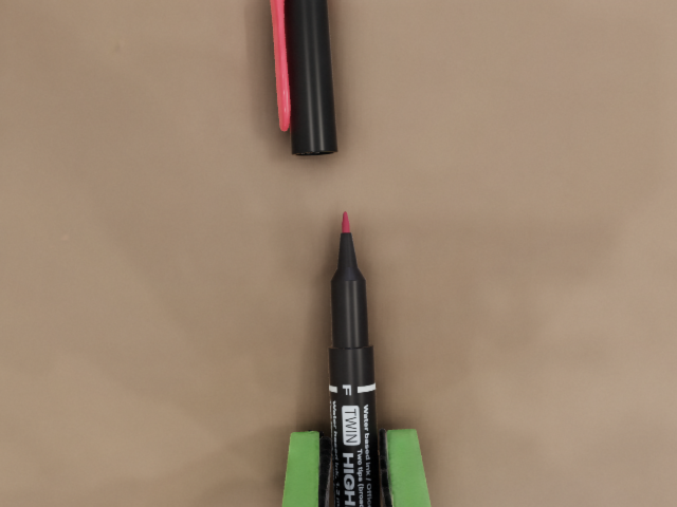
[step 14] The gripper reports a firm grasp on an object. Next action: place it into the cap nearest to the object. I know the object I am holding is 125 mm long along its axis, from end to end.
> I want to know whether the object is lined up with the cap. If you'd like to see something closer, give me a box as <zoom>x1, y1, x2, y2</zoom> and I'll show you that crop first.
<zoom>200, 70, 440, 310</zoom>
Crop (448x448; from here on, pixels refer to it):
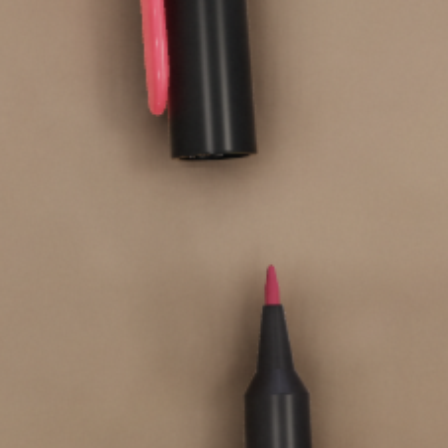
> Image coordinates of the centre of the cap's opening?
[214, 157]
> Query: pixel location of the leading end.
[270, 264]
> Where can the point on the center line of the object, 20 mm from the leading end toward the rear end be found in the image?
[277, 423]
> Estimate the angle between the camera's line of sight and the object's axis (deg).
85°
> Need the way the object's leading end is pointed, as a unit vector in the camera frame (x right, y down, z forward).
[-0.04, -1.00, 0.03]
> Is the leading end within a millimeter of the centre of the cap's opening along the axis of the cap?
No
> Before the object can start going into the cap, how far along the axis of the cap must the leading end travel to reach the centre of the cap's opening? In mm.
14 mm
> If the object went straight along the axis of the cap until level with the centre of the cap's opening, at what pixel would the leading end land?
[264, 155]
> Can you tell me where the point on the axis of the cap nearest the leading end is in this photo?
[221, 267]
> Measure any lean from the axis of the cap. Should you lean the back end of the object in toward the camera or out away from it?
away
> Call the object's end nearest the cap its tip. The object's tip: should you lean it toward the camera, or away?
toward
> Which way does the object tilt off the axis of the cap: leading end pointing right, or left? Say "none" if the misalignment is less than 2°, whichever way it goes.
none
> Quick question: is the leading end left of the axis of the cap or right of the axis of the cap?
Right
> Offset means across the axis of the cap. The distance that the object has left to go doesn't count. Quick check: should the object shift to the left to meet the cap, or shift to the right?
It should shift to the left.
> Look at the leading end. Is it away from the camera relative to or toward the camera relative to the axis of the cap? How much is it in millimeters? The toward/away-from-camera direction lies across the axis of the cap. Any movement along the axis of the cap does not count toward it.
Can't tell exactly from this view: somewhere between 3 mm toward and 11 mm away. I'd look again from closer, or from another side.
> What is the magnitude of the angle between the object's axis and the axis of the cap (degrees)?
6°
